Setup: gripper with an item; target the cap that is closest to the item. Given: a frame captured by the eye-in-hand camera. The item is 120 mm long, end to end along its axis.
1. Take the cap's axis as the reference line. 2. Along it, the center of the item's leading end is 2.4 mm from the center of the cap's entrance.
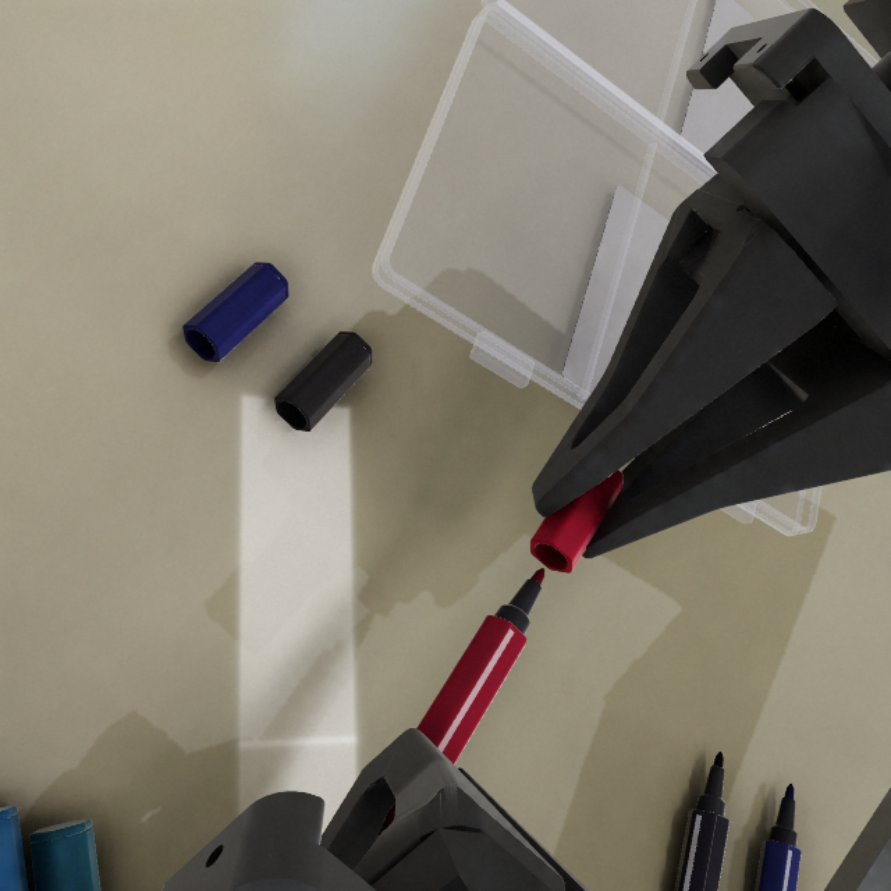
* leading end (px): (543, 568)
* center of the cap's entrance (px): (550, 556)
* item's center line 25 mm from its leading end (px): (488, 659)
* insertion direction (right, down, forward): [0.52, -0.70, 0.49]
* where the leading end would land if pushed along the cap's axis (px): (548, 560)
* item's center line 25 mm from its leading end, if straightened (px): (486, 658)
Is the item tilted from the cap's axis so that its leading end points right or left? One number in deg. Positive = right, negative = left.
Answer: -1
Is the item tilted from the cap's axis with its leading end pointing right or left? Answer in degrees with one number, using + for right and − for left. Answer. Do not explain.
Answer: -1
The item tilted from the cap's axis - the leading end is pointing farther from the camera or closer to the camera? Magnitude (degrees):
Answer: 1° farther
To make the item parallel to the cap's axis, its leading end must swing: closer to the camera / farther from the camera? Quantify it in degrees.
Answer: 1° closer
